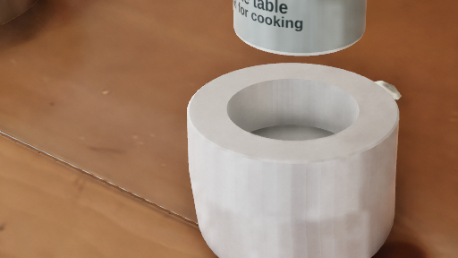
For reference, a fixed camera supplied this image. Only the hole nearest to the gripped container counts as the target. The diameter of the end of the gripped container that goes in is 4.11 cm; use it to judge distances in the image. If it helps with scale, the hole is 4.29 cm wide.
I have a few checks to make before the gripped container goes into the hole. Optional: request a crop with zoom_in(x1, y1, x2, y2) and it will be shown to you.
zoom_in(170, 0, 420, 250)
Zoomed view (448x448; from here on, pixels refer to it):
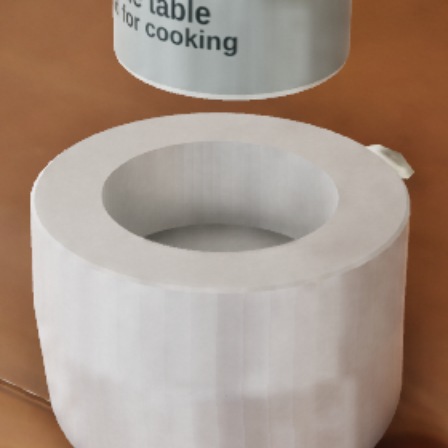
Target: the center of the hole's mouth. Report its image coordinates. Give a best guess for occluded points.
(219, 193)
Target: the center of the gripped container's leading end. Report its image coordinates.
(231, 52)
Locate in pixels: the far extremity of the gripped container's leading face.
(231, 6)
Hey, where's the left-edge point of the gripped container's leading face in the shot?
(114, 50)
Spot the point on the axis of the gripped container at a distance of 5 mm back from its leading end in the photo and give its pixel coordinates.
(232, 26)
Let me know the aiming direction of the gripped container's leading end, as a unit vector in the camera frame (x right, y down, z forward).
[0.01, 0.88, 0.48]
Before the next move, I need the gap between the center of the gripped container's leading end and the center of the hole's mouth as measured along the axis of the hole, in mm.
28 mm
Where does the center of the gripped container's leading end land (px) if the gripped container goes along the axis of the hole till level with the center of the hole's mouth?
(229, 196)
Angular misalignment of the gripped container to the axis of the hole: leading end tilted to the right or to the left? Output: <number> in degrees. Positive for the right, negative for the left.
0
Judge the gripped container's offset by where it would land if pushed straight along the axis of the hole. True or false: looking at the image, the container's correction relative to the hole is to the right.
False
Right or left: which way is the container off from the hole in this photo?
It's off to the right.
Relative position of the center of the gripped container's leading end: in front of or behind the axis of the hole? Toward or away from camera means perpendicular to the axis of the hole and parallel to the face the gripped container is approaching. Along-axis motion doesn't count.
In front
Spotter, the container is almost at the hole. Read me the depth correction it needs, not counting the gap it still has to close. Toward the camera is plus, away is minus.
-1 mm
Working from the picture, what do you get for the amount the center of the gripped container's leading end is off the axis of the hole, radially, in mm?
2 mm
